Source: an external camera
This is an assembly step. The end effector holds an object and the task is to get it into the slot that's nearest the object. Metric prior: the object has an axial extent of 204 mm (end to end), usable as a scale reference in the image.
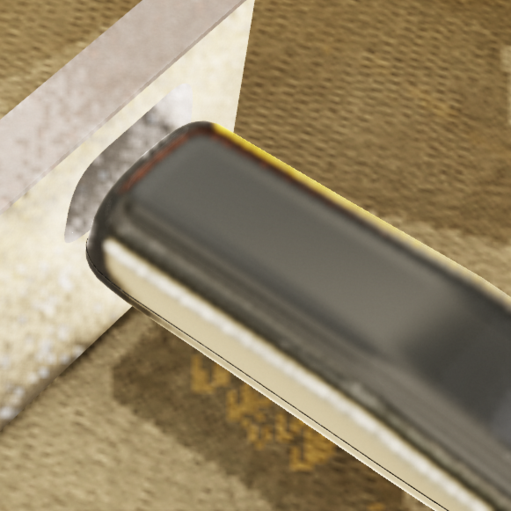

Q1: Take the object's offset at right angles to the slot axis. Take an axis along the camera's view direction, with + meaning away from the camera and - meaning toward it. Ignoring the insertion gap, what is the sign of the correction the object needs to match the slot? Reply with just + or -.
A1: +

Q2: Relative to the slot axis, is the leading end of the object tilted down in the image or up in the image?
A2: Up

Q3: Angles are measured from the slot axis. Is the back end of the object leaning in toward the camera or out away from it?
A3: away

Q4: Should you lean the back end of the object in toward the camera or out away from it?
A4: toward
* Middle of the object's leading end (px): (133, 181)
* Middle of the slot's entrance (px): (131, 161)
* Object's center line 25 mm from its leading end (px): (235, 246)
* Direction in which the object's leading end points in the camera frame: [-0.79, -0.52, 0.32]
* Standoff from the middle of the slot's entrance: 5.4 mm
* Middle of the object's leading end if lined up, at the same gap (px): (152, 173)
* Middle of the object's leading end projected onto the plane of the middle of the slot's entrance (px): (111, 168)
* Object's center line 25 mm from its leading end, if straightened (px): (236, 239)
